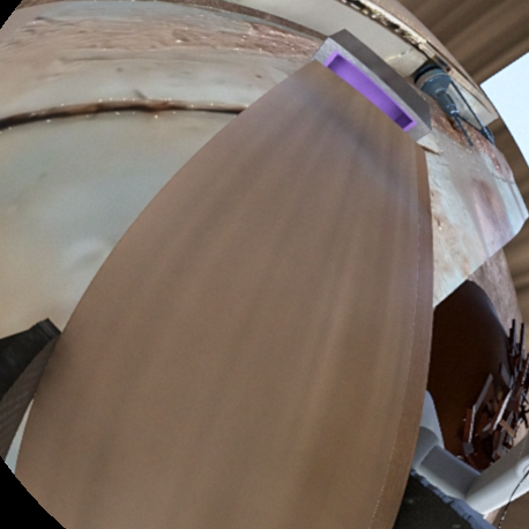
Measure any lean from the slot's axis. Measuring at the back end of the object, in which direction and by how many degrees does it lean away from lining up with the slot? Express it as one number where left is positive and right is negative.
-2°
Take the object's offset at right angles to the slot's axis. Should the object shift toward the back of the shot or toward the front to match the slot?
Toward the back
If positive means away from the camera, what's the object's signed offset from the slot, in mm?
-14.2 mm
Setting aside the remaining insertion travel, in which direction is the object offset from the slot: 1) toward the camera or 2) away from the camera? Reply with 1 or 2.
1
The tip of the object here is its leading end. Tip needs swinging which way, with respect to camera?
Toward the camera.
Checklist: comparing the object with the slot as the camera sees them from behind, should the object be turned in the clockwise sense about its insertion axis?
Yes
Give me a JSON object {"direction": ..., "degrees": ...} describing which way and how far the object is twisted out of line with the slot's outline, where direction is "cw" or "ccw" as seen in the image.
{"direction": "ccw", "degrees": 2}
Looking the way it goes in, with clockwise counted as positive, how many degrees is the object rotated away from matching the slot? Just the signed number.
-2
